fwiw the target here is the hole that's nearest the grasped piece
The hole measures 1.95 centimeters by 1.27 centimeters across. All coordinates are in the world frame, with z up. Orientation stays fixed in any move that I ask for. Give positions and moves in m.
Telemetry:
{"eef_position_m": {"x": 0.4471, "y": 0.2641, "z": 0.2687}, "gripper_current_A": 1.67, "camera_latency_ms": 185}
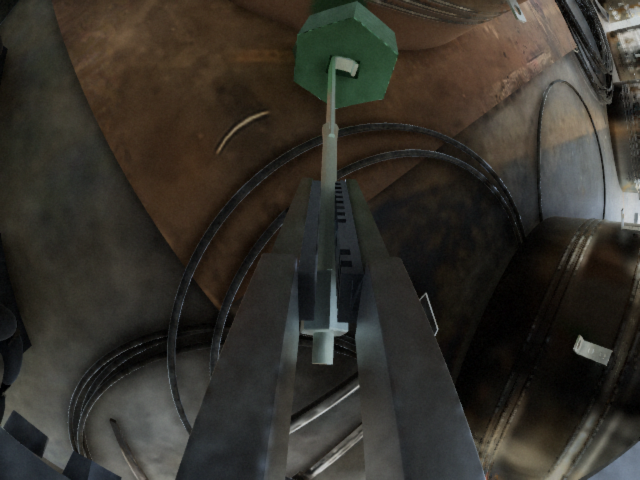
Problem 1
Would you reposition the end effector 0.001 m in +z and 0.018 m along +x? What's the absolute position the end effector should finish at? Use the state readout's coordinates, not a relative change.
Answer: {"x": 0.4651, "y": 0.2641, "z": 0.2697}
